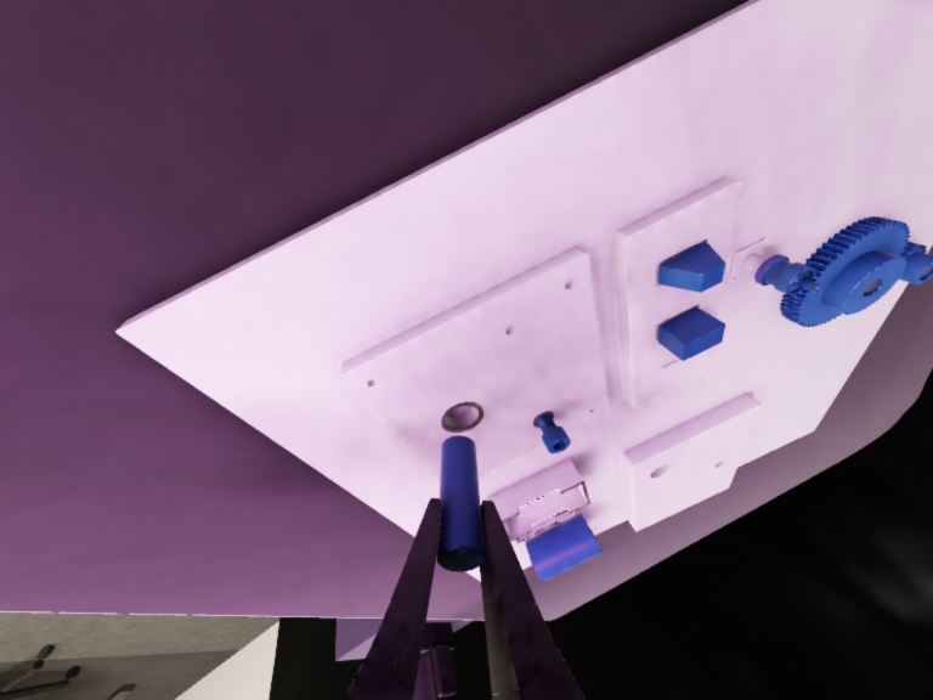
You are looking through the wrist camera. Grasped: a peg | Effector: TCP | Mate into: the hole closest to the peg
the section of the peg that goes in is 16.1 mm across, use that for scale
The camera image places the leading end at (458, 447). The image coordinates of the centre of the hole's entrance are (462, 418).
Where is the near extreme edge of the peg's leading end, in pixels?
(454, 434)
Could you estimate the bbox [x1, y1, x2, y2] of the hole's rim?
[446, 405, 479, 429]
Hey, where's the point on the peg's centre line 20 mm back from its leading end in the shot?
(459, 484)
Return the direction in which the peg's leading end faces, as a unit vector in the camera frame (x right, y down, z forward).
[-0.04, -0.52, 0.86]
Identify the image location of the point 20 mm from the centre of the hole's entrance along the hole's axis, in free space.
(474, 451)
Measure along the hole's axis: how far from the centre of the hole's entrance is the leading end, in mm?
13.8 mm
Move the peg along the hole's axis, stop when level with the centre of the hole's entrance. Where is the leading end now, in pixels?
(451, 424)
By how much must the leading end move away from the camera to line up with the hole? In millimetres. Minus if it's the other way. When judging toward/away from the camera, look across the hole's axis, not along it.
-2.0
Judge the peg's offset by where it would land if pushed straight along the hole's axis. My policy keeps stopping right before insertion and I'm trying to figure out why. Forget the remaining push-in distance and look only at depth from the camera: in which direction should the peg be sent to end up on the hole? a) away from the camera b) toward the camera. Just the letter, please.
b
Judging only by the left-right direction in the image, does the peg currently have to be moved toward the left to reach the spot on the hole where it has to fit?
No
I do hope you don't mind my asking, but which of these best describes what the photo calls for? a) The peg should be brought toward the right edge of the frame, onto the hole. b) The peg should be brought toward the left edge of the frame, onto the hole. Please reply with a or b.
a
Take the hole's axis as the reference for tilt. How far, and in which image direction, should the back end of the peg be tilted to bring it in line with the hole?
12° to the right
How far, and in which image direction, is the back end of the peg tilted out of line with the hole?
12° to the left
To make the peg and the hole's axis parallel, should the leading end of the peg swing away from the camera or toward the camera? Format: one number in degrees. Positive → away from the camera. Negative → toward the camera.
-9
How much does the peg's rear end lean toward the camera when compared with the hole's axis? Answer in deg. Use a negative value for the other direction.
9
